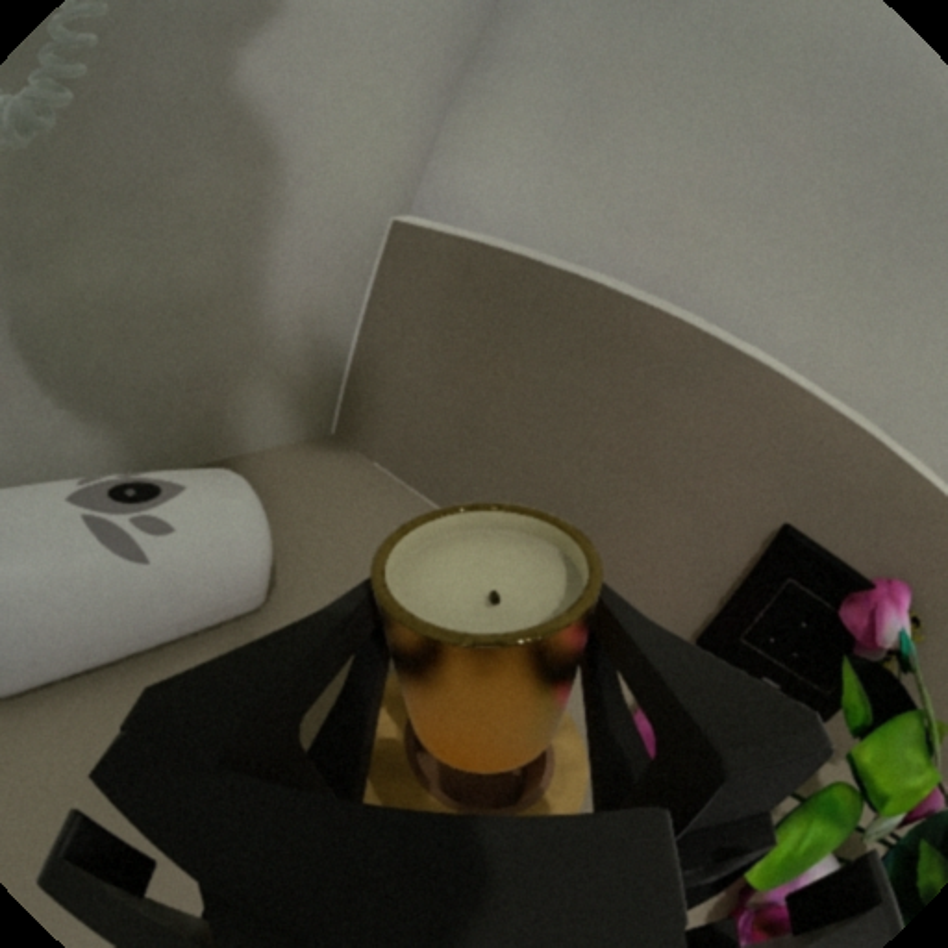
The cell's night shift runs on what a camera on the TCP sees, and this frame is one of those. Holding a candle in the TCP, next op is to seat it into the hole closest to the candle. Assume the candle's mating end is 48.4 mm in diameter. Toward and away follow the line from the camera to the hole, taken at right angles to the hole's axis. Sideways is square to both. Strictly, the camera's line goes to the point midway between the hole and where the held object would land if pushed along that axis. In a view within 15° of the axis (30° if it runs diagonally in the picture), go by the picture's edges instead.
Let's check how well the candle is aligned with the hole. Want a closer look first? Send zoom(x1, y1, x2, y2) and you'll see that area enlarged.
zoom(310, 410, 800, 900)
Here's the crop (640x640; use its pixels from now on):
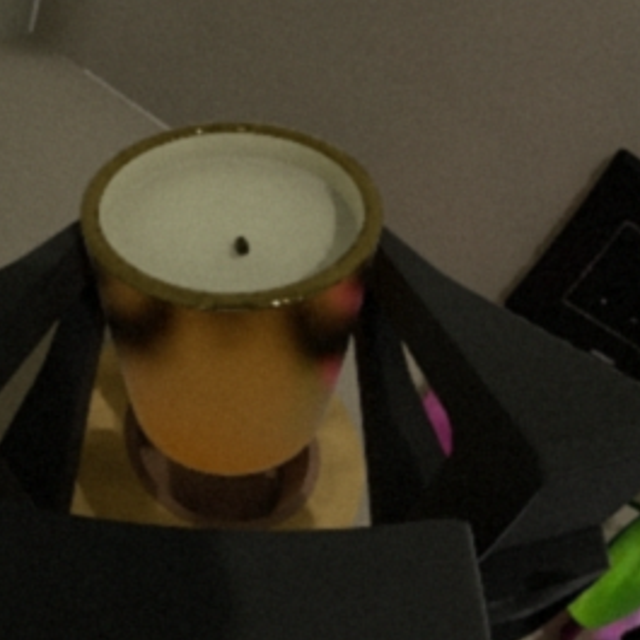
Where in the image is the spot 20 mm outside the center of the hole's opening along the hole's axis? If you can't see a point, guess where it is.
(254, 407)
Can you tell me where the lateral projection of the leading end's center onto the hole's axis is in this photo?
(261, 399)
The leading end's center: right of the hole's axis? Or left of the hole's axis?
Left
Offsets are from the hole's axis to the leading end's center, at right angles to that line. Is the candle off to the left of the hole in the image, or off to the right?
It's off to the left.
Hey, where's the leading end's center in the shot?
(231, 394)
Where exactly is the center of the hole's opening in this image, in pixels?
(226, 439)
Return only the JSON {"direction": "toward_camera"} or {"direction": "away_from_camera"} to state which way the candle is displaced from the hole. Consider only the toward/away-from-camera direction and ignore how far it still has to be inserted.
{"direction": "toward_camera"}
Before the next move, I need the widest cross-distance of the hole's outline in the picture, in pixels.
180 px
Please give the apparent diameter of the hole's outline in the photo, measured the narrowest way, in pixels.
147 px
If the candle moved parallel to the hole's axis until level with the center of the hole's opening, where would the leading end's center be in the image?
(199, 435)
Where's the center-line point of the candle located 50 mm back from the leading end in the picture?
(231, 247)
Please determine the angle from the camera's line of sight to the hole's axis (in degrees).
33 deg
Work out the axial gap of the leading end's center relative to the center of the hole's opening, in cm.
2.4 cm
